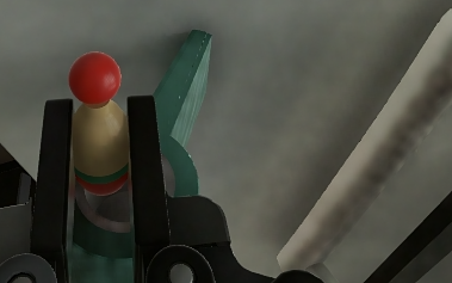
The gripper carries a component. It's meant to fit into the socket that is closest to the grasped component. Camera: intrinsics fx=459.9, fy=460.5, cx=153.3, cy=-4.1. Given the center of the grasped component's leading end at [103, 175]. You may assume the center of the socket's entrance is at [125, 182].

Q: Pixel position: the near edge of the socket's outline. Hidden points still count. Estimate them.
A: [129, 222]
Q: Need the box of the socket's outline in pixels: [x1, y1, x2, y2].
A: [84, 147, 165, 222]
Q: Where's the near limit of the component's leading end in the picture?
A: [105, 198]
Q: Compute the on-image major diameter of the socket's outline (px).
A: 82 px
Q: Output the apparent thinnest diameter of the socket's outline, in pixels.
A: 74 px
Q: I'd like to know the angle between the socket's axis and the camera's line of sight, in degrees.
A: 32.1°
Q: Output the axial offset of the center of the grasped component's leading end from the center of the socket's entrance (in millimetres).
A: 4.8 mm
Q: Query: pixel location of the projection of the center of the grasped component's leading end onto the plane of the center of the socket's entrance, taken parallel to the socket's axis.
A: [104, 185]
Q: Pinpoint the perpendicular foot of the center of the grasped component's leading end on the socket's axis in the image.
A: [124, 171]
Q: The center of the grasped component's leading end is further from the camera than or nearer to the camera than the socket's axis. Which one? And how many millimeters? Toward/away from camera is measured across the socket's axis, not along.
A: Nearer, 0.3 mm
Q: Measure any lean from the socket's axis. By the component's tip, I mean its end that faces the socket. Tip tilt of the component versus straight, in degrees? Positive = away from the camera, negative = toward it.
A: -2.2°
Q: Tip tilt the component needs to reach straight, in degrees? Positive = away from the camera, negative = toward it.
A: +2.2°
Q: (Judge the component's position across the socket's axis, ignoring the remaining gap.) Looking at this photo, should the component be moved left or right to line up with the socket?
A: It should be moved right.
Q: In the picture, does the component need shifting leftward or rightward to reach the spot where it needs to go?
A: It needs shifting rightward.
